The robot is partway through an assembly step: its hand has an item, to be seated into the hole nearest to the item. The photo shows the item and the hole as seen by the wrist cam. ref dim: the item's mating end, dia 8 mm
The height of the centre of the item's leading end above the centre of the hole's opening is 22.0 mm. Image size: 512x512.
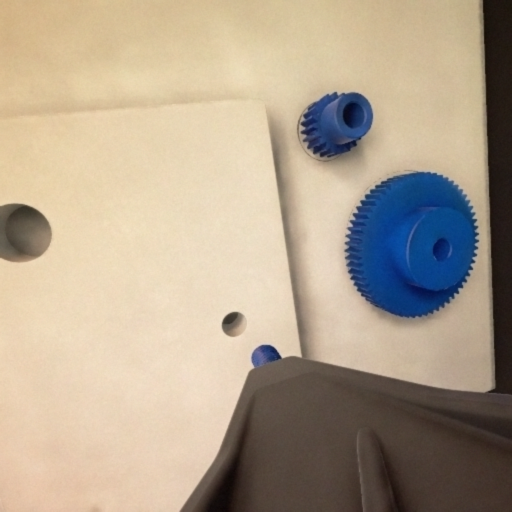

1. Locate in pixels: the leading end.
(264,356)
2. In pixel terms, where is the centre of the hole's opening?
(234,324)
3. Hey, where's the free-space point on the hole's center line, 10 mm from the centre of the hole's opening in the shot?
(241,334)
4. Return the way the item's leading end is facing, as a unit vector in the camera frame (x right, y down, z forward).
[-0.24, -0.15, 0.96]
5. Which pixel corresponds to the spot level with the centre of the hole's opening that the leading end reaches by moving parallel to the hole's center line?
(245,330)
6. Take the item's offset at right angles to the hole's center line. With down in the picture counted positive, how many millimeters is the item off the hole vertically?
2.7 mm
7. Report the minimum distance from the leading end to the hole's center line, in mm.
4.8 mm
